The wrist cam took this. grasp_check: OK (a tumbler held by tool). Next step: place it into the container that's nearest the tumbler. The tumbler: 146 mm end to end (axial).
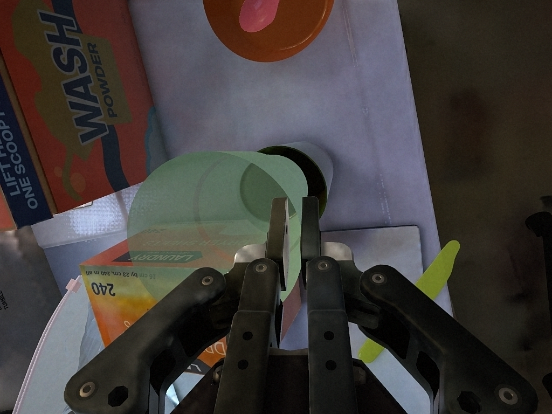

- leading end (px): (273, 189)
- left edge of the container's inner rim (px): (237, 189)
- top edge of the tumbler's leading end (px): (274, 154)
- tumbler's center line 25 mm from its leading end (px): (267, 194)
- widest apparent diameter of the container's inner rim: 91 px
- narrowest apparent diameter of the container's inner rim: 84 px
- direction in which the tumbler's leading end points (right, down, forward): [0.18, -0.20, 0.96]
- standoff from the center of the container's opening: 19 mm
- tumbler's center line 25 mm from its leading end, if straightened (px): (264, 197)
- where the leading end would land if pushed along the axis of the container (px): (280, 183)

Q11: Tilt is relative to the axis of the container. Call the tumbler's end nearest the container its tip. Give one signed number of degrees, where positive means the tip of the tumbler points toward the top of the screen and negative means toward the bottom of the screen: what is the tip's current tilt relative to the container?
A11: -4

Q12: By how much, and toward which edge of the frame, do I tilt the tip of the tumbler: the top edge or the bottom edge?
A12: 4° toward the top edge

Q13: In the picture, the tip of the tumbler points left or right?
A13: left

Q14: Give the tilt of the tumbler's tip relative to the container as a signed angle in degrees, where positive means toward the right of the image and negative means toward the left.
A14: -5°

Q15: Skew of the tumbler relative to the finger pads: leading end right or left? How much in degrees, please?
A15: right, 5°

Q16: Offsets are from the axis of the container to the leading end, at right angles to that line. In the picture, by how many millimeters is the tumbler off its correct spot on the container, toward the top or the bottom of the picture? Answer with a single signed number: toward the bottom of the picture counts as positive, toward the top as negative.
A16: -8 mm
